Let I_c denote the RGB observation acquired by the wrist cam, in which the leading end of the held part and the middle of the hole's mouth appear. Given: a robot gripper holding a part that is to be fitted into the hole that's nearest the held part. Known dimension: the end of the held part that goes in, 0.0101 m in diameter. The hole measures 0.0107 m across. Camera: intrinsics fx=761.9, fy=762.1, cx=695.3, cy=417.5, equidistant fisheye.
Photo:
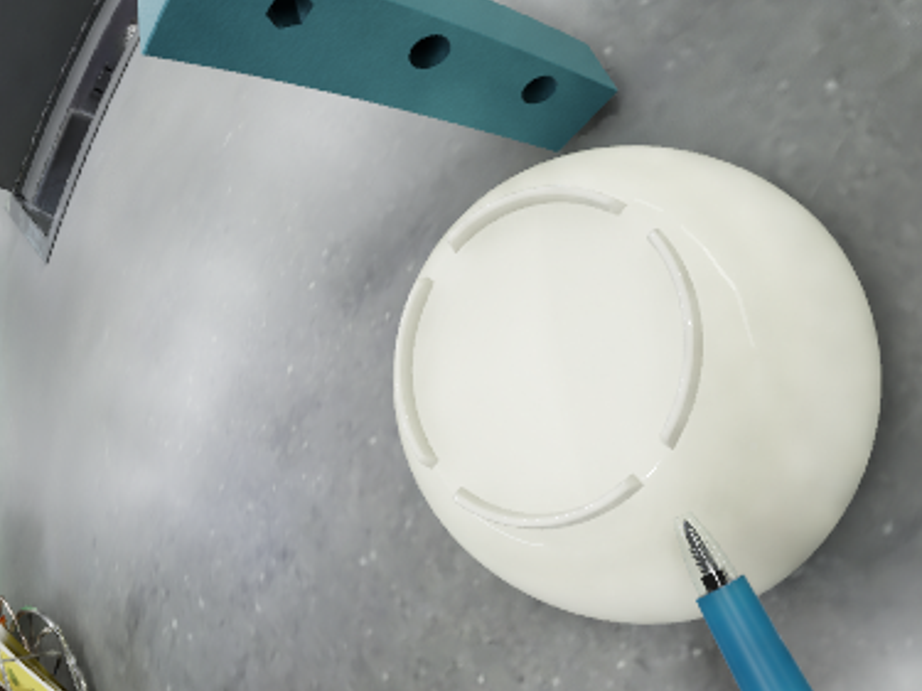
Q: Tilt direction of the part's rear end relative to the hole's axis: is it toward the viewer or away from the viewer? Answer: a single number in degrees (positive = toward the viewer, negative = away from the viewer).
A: -3
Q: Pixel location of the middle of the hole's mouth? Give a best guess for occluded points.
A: [429, 52]
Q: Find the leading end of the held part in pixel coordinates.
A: [681, 515]
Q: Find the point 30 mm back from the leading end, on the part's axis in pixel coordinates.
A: [760, 661]
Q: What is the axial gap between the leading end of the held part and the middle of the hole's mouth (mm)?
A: 124 mm
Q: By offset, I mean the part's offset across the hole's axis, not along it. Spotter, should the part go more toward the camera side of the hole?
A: Yes
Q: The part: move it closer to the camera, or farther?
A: Closer
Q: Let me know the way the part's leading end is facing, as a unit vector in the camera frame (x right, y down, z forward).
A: [-0.47, -0.87, 0.16]
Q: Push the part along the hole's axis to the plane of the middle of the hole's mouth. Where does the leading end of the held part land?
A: [439, 53]
